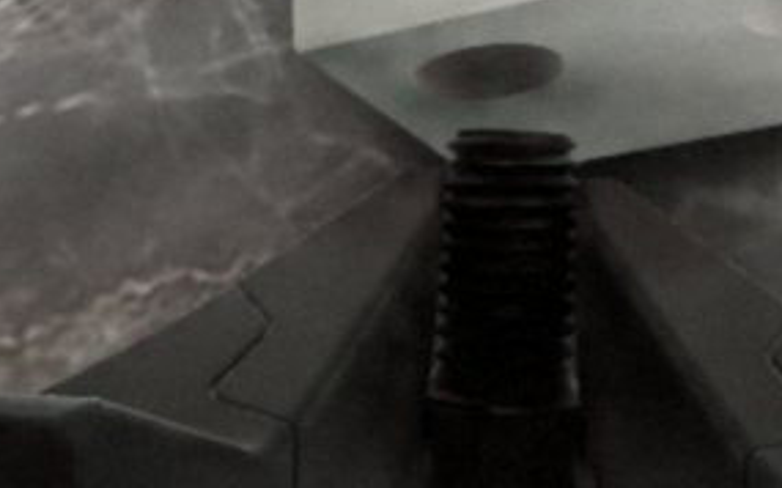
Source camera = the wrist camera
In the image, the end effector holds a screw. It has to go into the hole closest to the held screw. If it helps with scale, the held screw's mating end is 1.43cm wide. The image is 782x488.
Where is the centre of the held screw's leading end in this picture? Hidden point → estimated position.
(513, 133)
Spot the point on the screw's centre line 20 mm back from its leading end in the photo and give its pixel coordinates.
(503, 337)
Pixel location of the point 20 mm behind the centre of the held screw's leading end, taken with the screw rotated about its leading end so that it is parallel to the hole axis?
(537, 336)
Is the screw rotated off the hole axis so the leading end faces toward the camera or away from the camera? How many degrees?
13° toward
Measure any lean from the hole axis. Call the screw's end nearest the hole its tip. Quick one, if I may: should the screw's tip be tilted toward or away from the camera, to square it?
Away
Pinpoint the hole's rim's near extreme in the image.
(485, 44)
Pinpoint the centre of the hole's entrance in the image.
(489, 73)
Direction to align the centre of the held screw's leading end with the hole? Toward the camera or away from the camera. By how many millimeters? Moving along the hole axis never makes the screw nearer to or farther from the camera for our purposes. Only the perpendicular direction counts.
5 mm toward
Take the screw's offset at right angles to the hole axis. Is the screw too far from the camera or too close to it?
Too far from the camera, by 5 mm.
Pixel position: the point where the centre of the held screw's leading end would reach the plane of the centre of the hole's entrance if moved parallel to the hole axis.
(507, 87)
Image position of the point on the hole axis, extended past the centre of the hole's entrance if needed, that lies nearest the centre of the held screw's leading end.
(494, 121)
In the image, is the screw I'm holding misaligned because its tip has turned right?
Yes
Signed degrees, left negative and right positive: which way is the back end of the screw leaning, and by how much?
-10°
